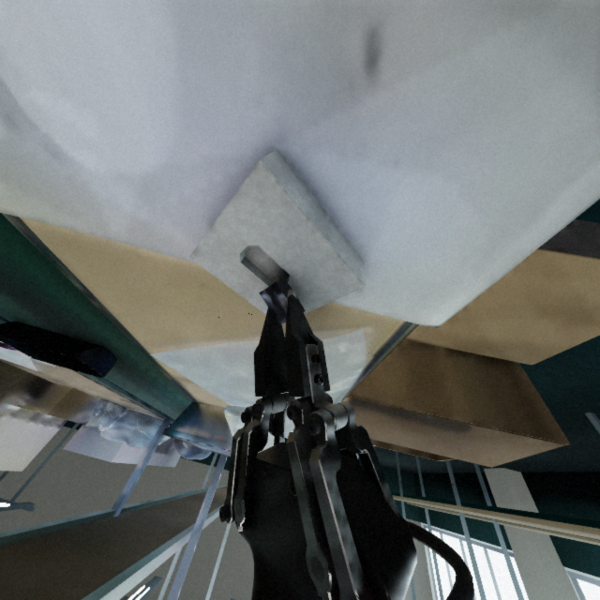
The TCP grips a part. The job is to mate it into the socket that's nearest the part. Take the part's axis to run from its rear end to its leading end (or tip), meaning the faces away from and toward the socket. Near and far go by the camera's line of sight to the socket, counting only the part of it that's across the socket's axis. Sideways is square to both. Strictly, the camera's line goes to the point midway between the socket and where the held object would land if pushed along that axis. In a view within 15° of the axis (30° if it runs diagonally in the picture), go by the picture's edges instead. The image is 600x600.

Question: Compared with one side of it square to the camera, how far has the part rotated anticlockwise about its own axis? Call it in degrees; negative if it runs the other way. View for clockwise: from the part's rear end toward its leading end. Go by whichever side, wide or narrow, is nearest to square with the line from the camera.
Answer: -7

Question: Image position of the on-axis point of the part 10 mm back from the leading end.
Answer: [280, 302]

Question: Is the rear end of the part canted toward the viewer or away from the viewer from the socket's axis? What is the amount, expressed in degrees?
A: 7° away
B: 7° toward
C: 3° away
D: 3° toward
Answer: B

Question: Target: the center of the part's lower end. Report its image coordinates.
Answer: [288, 296]

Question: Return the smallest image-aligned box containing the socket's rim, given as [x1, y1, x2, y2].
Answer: [239, 245, 288, 287]

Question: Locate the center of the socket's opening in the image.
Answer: [264, 268]

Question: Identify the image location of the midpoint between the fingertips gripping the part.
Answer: [281, 294]

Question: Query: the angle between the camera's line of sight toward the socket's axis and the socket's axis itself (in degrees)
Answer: 42°

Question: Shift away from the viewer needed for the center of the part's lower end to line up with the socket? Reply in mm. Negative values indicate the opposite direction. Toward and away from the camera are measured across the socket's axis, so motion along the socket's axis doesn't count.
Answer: -10

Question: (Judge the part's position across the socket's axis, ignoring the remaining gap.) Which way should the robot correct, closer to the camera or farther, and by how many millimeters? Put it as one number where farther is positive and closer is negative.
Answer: -10 mm

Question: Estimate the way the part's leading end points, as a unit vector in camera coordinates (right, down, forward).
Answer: [0.50, -0.42, 0.76]

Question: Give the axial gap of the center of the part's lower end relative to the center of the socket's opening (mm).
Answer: 6 mm

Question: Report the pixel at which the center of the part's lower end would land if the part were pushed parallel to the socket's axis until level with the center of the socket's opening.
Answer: [290, 290]

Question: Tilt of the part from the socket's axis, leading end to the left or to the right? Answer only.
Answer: right

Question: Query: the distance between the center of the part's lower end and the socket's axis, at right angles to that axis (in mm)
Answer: 24 mm
